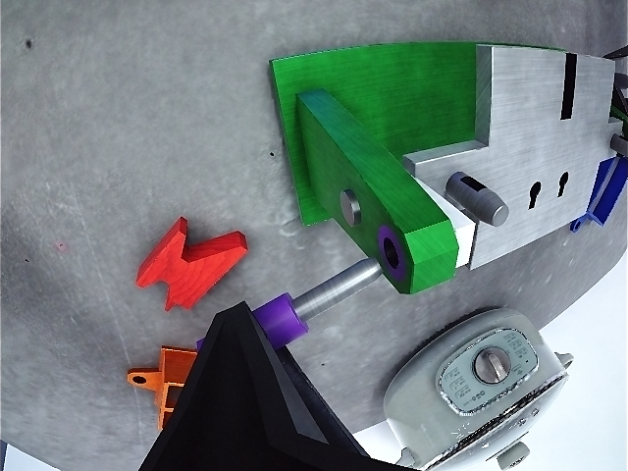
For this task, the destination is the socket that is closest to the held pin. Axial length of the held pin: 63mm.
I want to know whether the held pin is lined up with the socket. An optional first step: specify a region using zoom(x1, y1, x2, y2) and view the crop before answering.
zoom(300, 220, 430, 350)
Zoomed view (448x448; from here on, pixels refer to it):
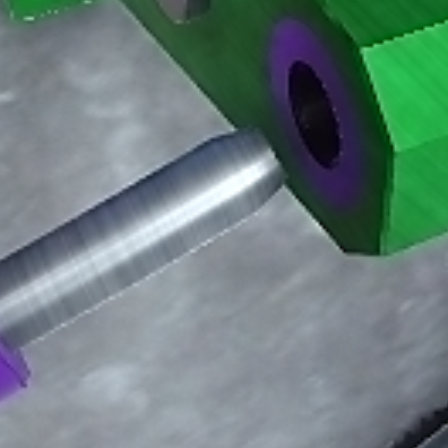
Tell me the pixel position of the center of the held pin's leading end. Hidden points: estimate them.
(271, 153)
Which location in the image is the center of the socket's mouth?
(314, 115)
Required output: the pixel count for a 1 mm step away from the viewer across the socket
3.8
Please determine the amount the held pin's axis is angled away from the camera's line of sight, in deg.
82 degrees
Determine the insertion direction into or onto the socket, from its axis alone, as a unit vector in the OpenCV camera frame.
[0.95, -0.29, 0.13]
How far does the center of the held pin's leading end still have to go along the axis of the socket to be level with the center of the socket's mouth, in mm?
4.1 mm
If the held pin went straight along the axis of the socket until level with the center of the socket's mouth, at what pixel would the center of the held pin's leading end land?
(312, 139)
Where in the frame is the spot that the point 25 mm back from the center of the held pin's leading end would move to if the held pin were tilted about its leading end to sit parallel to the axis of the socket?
(4, 240)
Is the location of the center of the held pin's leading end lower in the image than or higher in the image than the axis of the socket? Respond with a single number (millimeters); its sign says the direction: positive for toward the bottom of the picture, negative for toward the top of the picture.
2.0
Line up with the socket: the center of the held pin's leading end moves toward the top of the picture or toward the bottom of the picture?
Up
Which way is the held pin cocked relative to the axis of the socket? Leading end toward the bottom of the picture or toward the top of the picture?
Up
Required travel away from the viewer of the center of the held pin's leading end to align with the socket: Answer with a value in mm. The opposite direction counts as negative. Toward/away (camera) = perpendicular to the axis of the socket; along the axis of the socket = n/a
-2.7
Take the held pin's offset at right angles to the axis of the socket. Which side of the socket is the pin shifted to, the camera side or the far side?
The far side, 2.7 mm.
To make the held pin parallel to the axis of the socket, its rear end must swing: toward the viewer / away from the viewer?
Toward
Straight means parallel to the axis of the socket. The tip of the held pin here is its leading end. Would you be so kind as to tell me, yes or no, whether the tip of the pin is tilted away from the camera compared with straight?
No
